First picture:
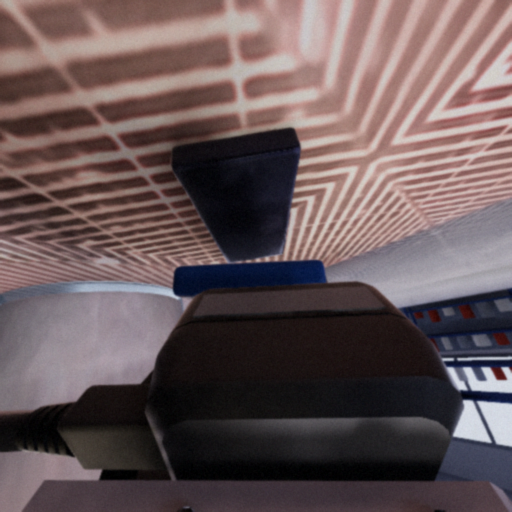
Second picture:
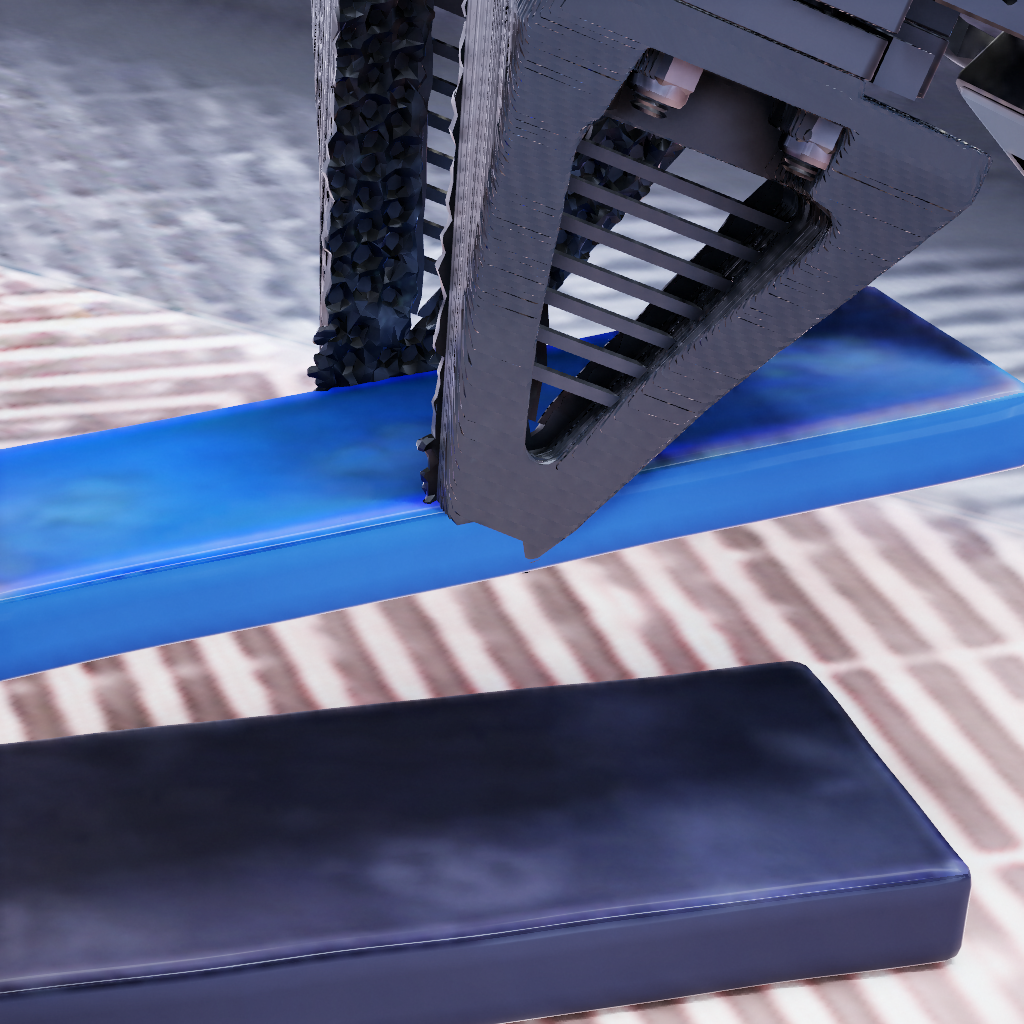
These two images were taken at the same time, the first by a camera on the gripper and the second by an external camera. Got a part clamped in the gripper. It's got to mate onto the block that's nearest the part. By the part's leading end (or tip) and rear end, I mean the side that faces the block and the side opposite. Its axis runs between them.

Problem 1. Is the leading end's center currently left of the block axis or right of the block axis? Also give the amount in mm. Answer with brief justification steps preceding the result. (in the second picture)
Leading end at (467, 508), block at (419, 809)
Gap along the axis ≈ 46.3 mm
Pushed straight on, it lands at (448, 804)
Its miss has a component of 28.7 px right
Scale that way ≈ 7.12 px/mm
Offset = 28.7 / 7.12 = 4.0 mm
So: Right, 4.0 mm
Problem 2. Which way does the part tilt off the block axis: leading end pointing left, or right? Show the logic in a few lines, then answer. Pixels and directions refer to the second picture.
Leading end at (467, 508)
10 mm back along its center line: (460, 439)
If it were straight, that would be at (471, 441)
The difference has a component of 11.1 px left
At about 7.46 px/mm, that's 11.1 / 7.46 = 1.5 mm
Its rear end leans asin(1.5 / 10) = 9° that way, so its leading end points right
So: Right
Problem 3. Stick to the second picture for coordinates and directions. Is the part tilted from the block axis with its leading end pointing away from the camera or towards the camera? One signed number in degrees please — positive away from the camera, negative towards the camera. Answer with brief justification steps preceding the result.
If it were straight, the part would be seen about 64° from end-on
It's seen about 69° from end-on
Its rear end leans 69 - 64 = 5° away from the camera, so its leading end points towards the camera
So: -5
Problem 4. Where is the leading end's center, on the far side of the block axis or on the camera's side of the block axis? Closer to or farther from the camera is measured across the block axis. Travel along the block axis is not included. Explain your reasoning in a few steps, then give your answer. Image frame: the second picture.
The second picture: leading end at (467, 508), block at (419, 809)
The first picture: leading end at (258, 283), block at (250, 229)
Let g be the gap along the axis, d the offset away from the second picture's camera, and s the offset to the right in the second picture
s ≈ 4.0 mm
In the second picture it looks 40.8 mm out along the axis: 0.86 g + 0.51 d = 40.8
In the first picture it looks -0.5 mm across the axis (right is positive): -0.95 d + 0.31 s = -0.5
Solving: g = 46.4 mm, d = 1.8 mm
So: Far side
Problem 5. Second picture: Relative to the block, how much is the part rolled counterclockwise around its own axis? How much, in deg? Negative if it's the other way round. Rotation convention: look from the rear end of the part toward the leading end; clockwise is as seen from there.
1
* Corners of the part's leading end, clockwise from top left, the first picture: (171, 264), (325, 256), (288, 290), (235, 292)
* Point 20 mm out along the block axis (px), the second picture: (427, 683)
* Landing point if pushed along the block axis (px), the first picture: (248, 226)
